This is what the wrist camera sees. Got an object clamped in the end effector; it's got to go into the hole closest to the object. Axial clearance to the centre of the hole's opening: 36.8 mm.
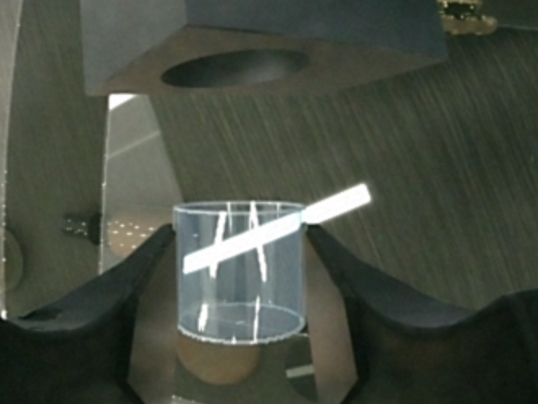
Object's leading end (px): (239, 205)
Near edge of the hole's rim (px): (235, 51)
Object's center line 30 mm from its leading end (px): (240, 306)
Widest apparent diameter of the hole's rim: 153 px
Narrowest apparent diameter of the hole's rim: 34 px
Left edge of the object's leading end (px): (173, 205)
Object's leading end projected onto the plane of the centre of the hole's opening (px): (224, 80)
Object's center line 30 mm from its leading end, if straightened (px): (252, 306)

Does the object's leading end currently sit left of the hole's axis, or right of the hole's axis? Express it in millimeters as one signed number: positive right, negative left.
-4

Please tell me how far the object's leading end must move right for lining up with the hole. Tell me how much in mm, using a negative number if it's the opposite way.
+4

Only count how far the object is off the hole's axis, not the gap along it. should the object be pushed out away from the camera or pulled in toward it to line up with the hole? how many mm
pulled in toward the camera, 10 mm

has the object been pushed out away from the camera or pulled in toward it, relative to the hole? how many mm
pushed out away from the camera, 10 mm

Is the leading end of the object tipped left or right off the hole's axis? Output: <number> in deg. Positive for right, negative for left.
+7

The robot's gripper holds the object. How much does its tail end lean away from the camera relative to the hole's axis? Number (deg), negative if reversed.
+2
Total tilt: 7°
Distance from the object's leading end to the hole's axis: 11 mm
